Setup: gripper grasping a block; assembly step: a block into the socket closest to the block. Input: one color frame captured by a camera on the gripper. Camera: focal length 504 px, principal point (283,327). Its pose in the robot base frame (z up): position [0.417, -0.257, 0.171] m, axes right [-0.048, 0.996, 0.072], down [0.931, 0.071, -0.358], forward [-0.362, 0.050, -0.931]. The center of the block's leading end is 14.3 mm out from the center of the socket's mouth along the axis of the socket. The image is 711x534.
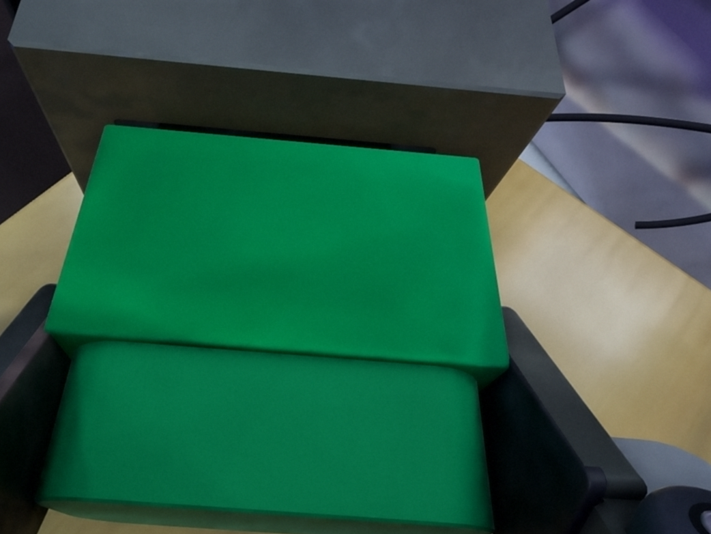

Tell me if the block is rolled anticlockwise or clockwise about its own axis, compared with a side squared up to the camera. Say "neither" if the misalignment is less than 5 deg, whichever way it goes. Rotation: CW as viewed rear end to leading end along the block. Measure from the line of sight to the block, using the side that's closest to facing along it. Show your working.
Across its leading end, its midline runs from (123,188) to (448,216)
Square to the camera, that would run from (124,191) to (449,214)
So it's rolled about 1° clockwise
=> neither
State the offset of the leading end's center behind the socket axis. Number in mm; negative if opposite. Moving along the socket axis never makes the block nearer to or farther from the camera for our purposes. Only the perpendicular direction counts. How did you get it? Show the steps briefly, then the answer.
Leading end at (287,202), socket at (273,185)
Gap along the axis ≈ 14.3 mm
Pushed straight in, it lands at (290,143)
Its miss has a component of 42.2 px toward the viewer
Scale that way ≈ 3.06 px/mm
Offset = 42.2 / 3.06 = 13.8 mm
=> -13.8
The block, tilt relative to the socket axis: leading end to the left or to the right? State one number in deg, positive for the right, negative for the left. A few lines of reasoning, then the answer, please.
Leading end at (287,202)
50 mm back along its center line: (269,466)
If it were straight, that would be at (273,470)
The difference has a component of 4.5 px to the left
At about 6.53 px/mm, that's 4.5 / 6.53 = 0.7 mm
Its rear end leans asin(0.7 / 50) = 1° that way, so its leading end points to the right
=> 1
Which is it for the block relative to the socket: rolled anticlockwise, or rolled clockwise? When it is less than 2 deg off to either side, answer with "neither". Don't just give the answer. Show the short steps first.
Across its leading end, its midline runs from (123,188) to (448,216)
Matched to the socket, that would run from (123,187) to (447,218)
So it's rolled about 1° anticlockwise
=> neither
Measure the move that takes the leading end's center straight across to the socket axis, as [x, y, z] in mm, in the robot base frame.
[0.0, -2.8, -13.9]
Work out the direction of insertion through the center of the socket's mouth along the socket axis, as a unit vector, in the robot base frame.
[-1.00, 0.00, 0.00]
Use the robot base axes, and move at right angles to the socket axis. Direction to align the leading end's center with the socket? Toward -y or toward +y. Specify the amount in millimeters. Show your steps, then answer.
Move to the right ≈ -3.2 mm, along [0.00, 1.00, 0.03]
Move away from the viewer ≈ 13.8 mm, along [0.00, 0.03, -1.00]
y: -3.2 × 1.0 + 13.8 × 0.03 = -2.8 mm
=> 2.8 mm -y
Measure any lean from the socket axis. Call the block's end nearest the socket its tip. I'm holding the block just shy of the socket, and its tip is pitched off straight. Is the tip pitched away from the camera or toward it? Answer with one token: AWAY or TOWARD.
AWAY
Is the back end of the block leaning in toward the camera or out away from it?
toward
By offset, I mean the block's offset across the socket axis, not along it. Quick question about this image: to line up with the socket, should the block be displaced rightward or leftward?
It should be displaced leftward.
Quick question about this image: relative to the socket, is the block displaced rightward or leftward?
It's displaced rightward.
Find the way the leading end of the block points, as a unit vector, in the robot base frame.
[-1.00, 0.02, -0.09]
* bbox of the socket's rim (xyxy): [112, 118, 438, 234]
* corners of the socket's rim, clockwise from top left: (112,118), (438,147), (393,234), (143,214)
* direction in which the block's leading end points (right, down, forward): [0.06, -0.89, 0.45]
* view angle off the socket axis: 53 deg
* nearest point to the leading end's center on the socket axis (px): (269,239)
